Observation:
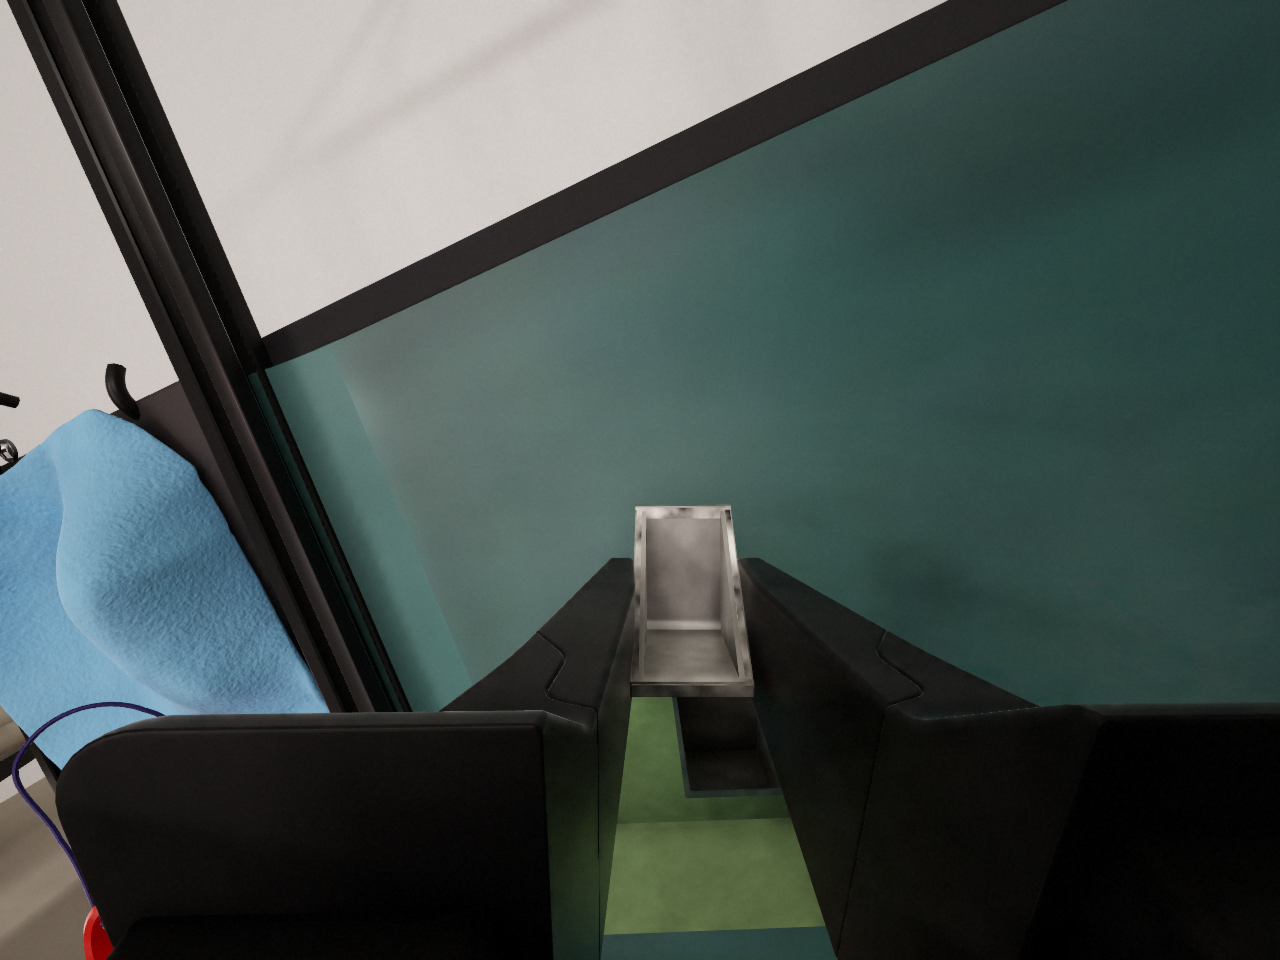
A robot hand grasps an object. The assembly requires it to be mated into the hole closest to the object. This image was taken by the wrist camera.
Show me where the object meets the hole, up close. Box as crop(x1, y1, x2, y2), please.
crop(300, 230, 1030, 960)
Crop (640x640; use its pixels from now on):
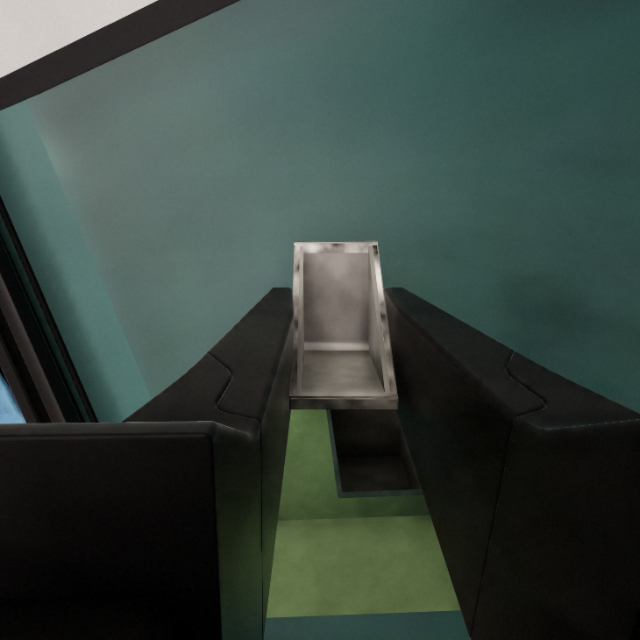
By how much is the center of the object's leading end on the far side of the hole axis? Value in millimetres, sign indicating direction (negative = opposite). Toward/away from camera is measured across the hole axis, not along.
-15.8
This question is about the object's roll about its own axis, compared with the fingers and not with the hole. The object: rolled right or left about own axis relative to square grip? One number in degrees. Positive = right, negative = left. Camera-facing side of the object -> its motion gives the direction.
-4
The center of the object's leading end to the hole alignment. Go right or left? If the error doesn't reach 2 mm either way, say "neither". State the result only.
Right
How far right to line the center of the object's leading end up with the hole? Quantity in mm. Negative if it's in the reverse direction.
+7.9
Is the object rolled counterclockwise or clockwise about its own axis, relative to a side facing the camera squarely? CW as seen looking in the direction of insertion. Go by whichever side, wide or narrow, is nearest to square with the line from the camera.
Counterclockwise
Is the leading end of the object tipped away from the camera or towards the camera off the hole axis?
Towards
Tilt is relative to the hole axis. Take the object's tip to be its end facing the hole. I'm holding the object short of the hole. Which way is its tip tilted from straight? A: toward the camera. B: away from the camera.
A
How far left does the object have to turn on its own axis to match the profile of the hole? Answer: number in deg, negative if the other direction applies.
-3
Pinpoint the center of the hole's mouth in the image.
(375,441)
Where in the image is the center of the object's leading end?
(339,382)
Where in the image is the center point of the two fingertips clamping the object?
(329,311)
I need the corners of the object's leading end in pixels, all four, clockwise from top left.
(295,360), (376,360), (398,412), (289,412)
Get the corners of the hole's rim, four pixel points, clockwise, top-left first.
(329,403), (401,401), (434,488), (342,491)
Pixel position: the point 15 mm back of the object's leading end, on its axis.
(338,307)
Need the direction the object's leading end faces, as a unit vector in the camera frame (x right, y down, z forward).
[0.01, 1.00, 0.01]
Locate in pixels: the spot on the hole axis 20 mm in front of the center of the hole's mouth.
(376,363)
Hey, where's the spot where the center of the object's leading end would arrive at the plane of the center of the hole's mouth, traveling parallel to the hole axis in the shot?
(339,486)
